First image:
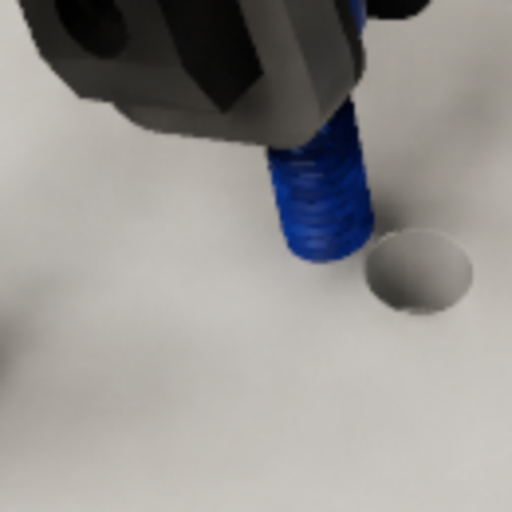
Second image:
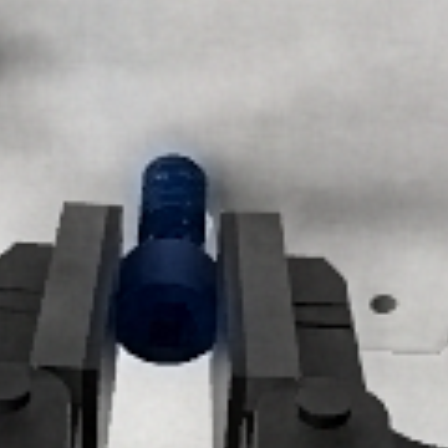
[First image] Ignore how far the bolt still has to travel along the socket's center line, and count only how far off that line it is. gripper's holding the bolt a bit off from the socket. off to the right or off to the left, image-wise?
to the left
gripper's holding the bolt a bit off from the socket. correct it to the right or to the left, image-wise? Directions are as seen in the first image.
to the right
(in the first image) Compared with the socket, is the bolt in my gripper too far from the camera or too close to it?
It's too far from the camera.
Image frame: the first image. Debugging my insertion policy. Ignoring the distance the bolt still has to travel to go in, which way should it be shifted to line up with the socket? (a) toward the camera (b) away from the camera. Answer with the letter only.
a
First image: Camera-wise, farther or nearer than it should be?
Farther
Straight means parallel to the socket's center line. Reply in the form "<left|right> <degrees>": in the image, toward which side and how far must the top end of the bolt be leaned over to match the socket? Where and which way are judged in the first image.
right 6.2
